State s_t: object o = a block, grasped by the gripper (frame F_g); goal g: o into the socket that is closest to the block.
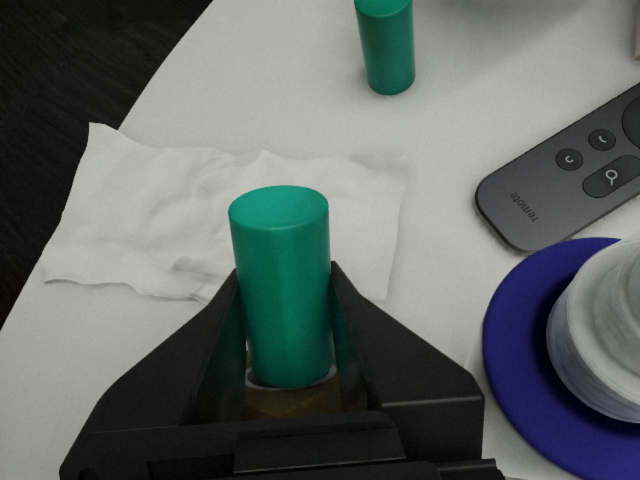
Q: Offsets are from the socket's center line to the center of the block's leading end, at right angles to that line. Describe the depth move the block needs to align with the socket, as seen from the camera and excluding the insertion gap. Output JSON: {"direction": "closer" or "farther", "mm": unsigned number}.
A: {"direction": "farther", "mm": 7.9}
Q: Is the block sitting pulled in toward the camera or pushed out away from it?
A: Pulled in toward the camera, 7.9 mm.
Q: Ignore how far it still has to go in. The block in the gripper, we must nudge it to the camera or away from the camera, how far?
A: Away from the camera, 7.9 mm.
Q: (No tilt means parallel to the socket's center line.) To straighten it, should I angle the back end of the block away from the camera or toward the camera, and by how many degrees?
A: Away from the camera, 24 degrees
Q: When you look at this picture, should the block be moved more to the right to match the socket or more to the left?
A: left
